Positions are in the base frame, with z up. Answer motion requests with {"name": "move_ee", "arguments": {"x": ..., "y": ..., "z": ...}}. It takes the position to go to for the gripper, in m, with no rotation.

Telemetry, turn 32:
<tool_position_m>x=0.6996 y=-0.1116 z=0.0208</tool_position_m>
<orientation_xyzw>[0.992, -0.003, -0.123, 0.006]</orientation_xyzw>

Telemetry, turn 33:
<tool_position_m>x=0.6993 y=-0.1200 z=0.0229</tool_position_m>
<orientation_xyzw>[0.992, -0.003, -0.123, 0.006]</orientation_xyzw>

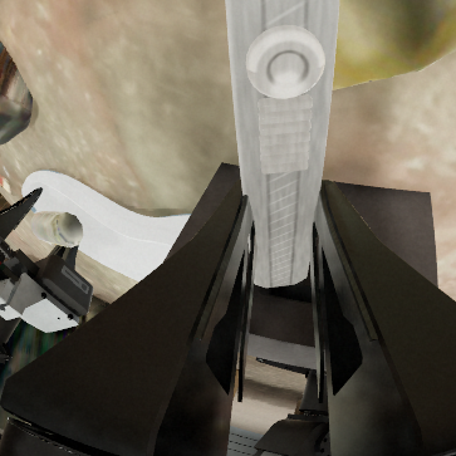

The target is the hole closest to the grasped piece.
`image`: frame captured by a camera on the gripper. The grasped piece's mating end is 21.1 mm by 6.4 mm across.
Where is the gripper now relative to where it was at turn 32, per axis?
x=-0.0003 y=-0.0084 z=0.0021
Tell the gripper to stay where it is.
{"name": "move_ee", "arguments": {"x": 0.6993, "y": -0.1200, "z": 0.0229}}
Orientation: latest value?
[0.992, -0.003, -0.123, 0.006]
